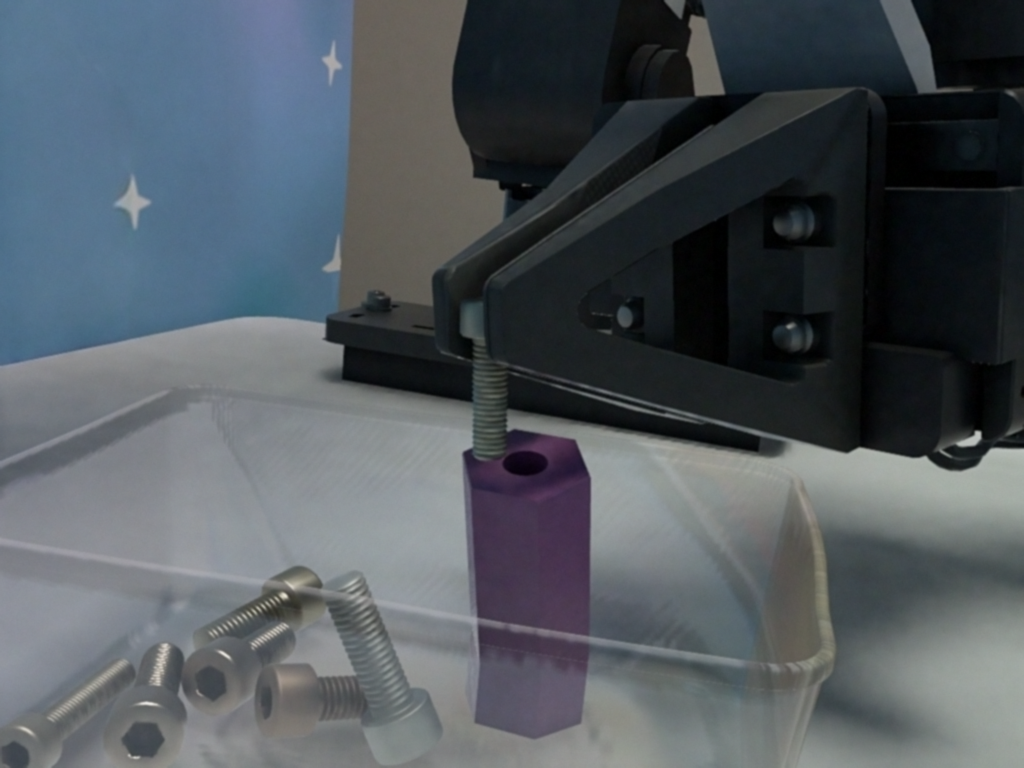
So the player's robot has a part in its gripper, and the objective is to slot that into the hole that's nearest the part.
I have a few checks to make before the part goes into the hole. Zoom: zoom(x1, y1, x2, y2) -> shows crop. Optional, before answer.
zoom(390, 310, 650, 570)
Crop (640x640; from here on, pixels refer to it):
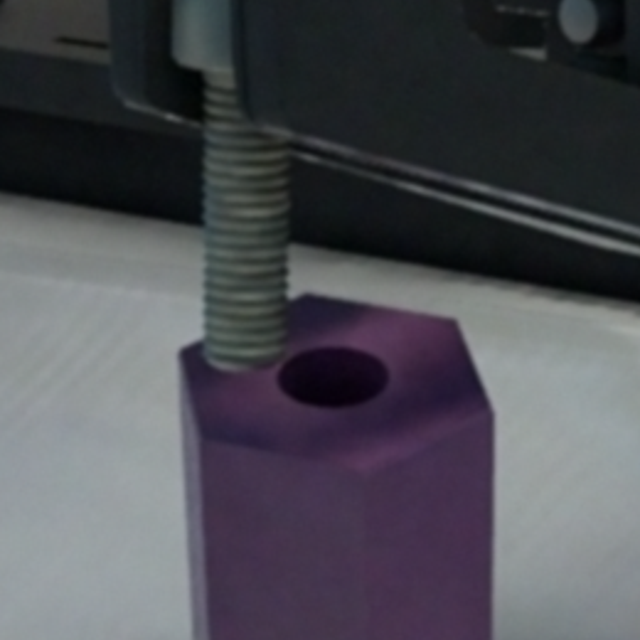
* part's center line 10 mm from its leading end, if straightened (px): [240, 238]
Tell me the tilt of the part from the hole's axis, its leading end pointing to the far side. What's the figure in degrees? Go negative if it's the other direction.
-19
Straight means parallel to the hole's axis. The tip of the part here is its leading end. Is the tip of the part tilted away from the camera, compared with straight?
No
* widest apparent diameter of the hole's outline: 114 px
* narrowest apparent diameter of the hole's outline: 62 px
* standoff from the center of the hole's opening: 5 mm
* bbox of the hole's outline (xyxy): [275, 346, 390, 408]
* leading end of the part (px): [245, 363]
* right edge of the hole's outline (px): [390, 375]
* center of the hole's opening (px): [332, 376]
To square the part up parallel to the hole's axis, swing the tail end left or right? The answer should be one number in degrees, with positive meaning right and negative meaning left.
-2
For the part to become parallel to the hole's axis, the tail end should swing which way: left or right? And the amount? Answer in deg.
2 deg left
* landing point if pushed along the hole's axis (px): [247, 428]
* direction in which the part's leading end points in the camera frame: [-0.01, 0.99, 0.17]
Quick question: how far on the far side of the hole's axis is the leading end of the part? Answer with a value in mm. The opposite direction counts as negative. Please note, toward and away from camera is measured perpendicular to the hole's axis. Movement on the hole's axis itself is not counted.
-6
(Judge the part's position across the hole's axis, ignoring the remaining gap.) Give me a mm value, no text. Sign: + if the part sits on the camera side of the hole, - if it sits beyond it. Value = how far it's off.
6
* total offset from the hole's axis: 9 mm
